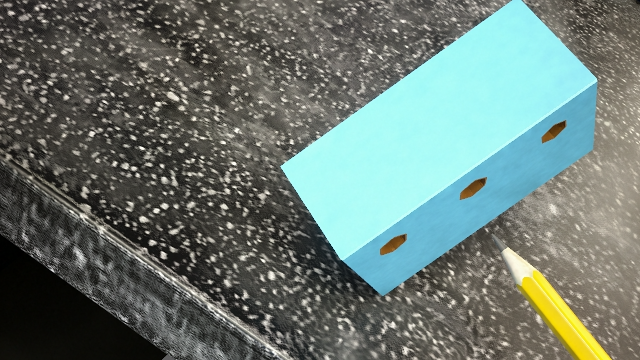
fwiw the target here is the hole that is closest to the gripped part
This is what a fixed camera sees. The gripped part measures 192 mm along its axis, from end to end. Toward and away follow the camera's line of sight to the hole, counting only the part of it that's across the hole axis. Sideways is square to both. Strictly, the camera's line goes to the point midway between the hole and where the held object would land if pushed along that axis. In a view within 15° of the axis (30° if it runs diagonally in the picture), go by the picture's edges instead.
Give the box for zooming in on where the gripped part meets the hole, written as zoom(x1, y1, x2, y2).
zoom(350, 140, 550, 340)
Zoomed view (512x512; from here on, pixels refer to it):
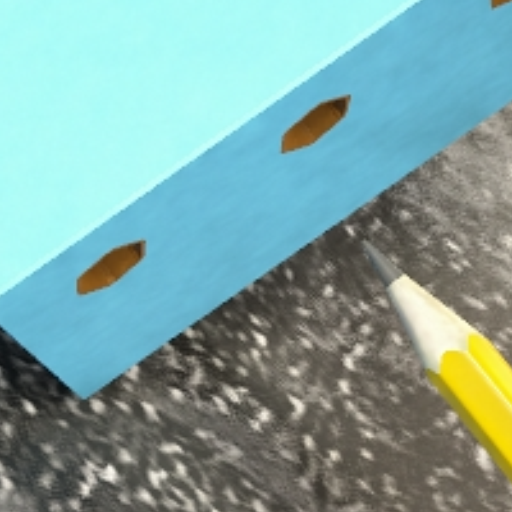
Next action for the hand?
Tilt the gripped part's back end 7 deg toward the viewer, pivoting on its leading end. Move the gripped part 4 mm to the right and 1 mm toward the viewer. Then slide it straight in.
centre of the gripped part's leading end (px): [362, 240]
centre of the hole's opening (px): [315, 124]
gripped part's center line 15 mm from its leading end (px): [453, 354]
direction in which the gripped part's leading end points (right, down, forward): [-0.55, -0.76, 0.34]
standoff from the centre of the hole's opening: 13 mm
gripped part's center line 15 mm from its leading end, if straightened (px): [450, 353]
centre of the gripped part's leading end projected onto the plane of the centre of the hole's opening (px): [289, 146]
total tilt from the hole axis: 7 deg
